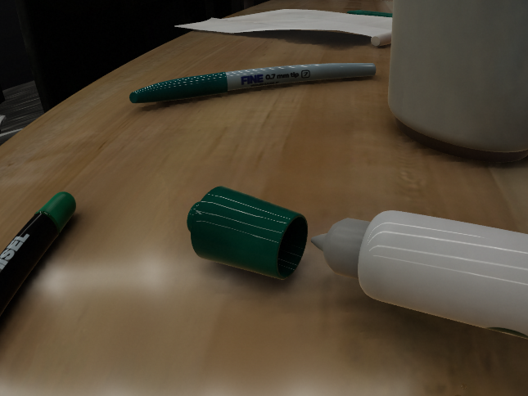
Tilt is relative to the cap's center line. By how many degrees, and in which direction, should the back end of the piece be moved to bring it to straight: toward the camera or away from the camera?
12°, away from the camera
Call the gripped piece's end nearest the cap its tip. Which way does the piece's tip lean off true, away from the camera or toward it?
Away
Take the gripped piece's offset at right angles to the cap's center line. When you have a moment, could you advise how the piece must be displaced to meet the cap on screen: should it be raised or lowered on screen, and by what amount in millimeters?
Lowered, 2.7 mm
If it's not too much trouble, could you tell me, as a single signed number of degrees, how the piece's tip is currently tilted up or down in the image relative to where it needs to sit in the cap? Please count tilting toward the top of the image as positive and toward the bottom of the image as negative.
-4°
